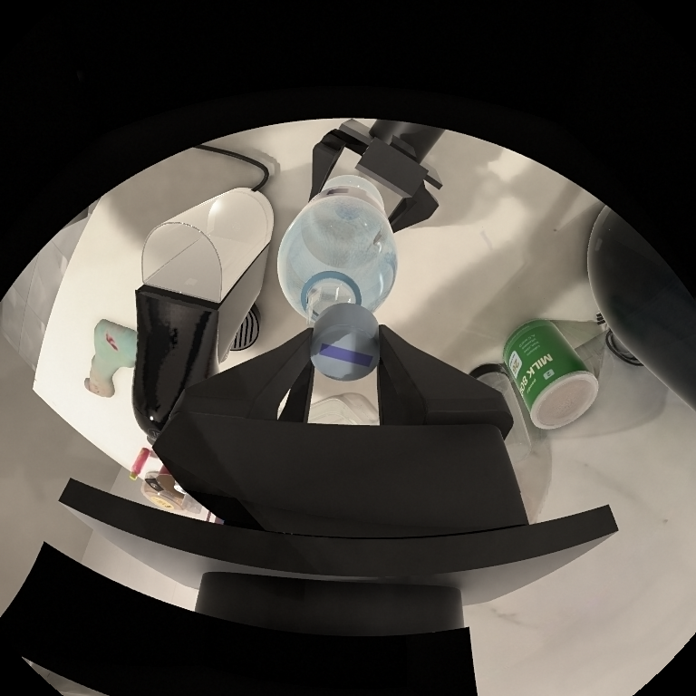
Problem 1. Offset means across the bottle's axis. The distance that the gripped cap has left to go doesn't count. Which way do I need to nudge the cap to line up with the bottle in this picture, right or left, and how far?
Left, 9 mm
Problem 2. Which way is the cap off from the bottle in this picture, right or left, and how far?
Right, 9 mm
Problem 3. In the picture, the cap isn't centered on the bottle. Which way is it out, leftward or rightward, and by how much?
Rightward, 9 mm
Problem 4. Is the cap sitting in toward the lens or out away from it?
in
